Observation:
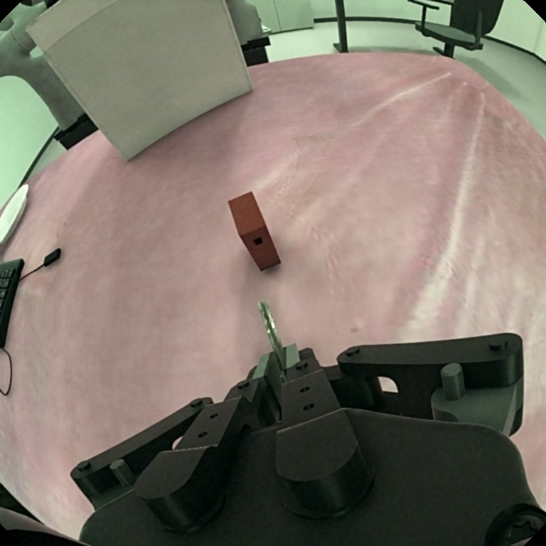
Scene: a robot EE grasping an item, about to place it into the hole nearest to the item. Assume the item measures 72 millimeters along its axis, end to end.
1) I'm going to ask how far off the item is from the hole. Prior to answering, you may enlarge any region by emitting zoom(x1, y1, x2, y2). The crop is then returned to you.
zoom(180, 160, 360, 340)
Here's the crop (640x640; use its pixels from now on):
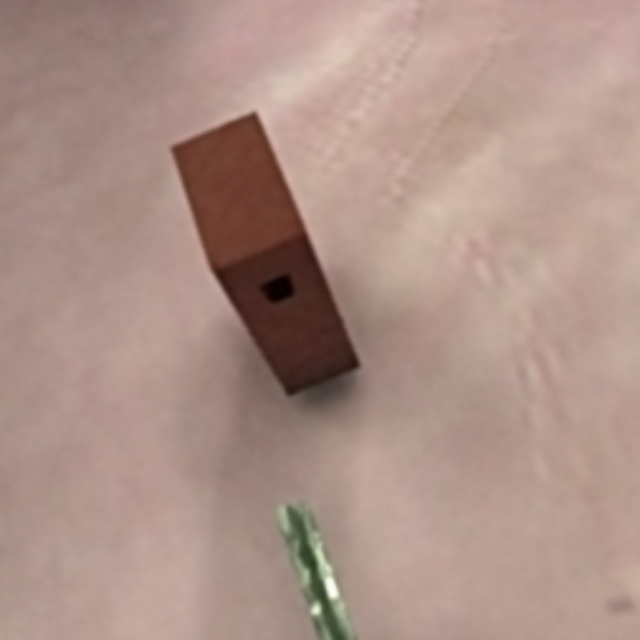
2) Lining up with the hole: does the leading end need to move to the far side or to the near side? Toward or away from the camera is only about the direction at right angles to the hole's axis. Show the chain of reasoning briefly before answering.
Leading end at [292, 504], hole at [278, 289]
Gap along the axis ≈ 35.6 mm
Pushed straight in, it lands at [229, 320]
Its miss has a component of 12.1 px to the far side
Scale that way ≈ 3.19 px/mm
Offset = 12.1 / 3.19 = 3.8 mm
Answer: Near side
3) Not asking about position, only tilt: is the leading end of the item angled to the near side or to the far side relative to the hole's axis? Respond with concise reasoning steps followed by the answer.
Leading end at [292, 504]
20 mm back along its center line: [335, 624]
If it were straight, that would be at [334, 623]
The difference has a component of 2.5 px to the far side
At about 1.46 px/mm, that's 2.5 / 1.46 = 1.7 mm
Its back end leans asin(1.7 / 20) = 5° that way, so its leading end points to the near side
Answer: Near side
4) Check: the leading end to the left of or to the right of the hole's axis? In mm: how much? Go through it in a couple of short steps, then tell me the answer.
Leading end at [292, 504], hole at [278, 289]
Gap along the axis ≈ 35.6 mm
Pushed straight in, it lands at [229, 320]
Its miss has a component of 57.1 px left
Scale that way ≈ 5.86 px/mm
Offset = 57.1 / 5.86 = 9.7 mm
Answer: Left, 9.7 mm
